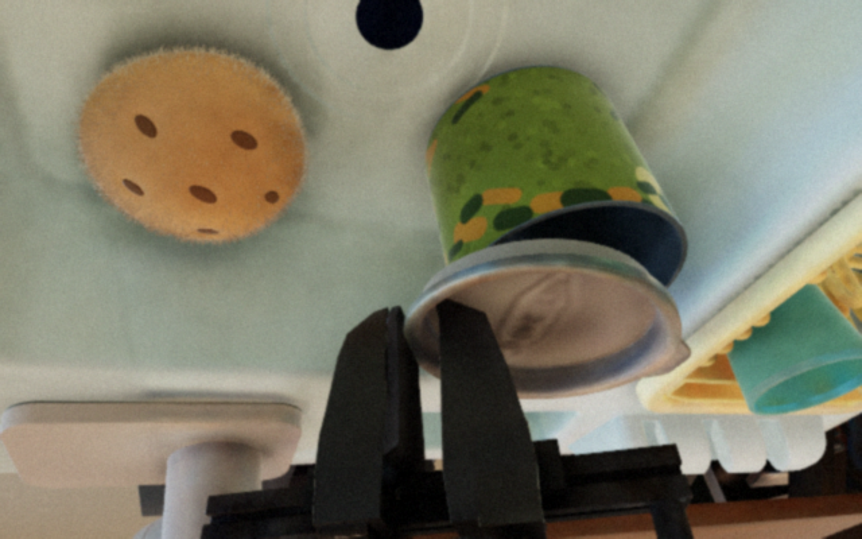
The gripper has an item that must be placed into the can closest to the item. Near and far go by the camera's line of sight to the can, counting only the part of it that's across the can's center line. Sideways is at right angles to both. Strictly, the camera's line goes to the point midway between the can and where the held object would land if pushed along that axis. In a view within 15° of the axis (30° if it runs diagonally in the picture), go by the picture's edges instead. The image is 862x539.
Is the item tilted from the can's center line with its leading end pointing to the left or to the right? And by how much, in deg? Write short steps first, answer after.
Leading end at (537, 312)
10 mm back along its center line: (540, 347)
If it were straight, that would be at (548, 346)
The difference has a component of 8.2 px to the left
At about 4.22 px/mm, that's 8.2 / 4.22 = 1.9 mm
Its tail end leans asin(1.9 / 10) = 11° that way, so its leading end points to the right
So: right, 11°

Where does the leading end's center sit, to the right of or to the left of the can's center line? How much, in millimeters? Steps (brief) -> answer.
Leading end at (537, 312), can at (570, 285)
Gap along the axis ≈ 10.4 mm
Pushed straight in, it lands at (526, 279)
Its miss has a component of 38.8 px to the left
Scale that way ≈ 3.84 px/mm
Offset = 38.8 / 3.84 = 10.1 mm
So: left, 10.1 mm

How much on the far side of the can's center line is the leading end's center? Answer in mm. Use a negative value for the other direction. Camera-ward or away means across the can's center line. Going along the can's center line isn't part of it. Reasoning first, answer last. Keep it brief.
Leading end at (537, 312), can at (570, 285)
Gap along the axis ≈ 10.4 mm
Pushed straight in, it lands at (526, 279)
Its miss has a component of 19.7 px nearer to the camera
Scale that way ≈ 2.09 px/mm
Offset = 19.7 / 2.09 = 9.4 mm
So: -9.4

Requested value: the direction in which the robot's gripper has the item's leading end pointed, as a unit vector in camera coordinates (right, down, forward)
[0.04, -0.81, 0.59]
